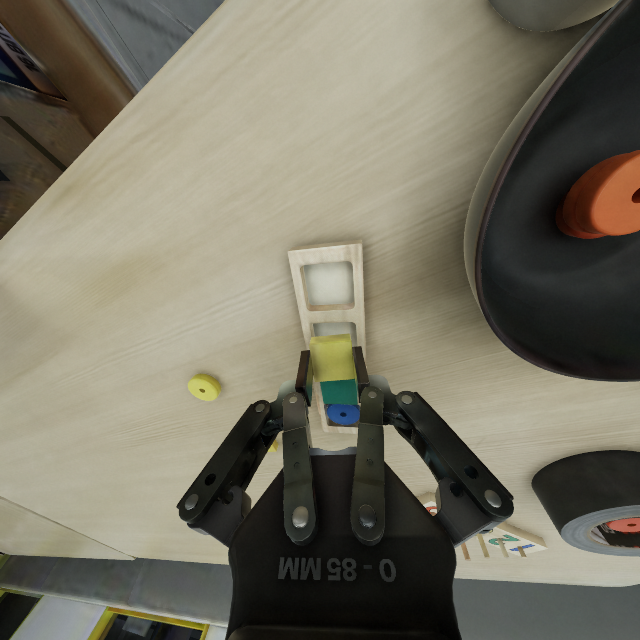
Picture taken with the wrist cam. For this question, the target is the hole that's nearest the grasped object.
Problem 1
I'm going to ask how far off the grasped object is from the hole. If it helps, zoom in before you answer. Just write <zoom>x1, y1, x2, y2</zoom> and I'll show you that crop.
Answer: <zoom>290, 290, 390, 390</zoom>
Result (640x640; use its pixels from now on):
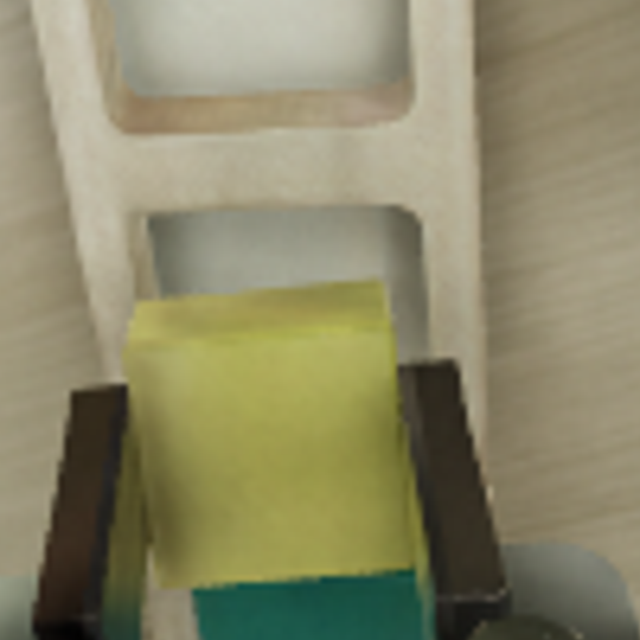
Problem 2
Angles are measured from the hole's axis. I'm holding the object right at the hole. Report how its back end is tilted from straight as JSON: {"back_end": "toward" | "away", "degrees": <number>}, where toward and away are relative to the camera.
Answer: {"back_end": "toward", "degrees": 15}
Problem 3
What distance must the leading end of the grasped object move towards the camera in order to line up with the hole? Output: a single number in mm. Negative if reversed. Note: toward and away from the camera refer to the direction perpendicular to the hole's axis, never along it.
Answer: 0
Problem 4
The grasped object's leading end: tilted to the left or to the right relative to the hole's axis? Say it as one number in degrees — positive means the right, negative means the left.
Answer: -3
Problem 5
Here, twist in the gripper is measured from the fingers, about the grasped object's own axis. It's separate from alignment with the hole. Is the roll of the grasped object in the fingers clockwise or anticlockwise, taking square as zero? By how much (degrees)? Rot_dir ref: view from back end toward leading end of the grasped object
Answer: 1 deg anticlockwise
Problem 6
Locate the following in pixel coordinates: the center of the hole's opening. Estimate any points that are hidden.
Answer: (284, 330)
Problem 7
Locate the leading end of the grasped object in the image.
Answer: (272, 403)
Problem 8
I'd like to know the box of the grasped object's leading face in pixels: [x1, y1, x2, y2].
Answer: [134, 274, 406, 524]
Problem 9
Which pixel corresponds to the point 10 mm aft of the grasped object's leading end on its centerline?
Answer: (271, 437)
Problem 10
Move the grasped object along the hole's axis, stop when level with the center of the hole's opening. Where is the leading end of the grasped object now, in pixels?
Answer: (281, 333)
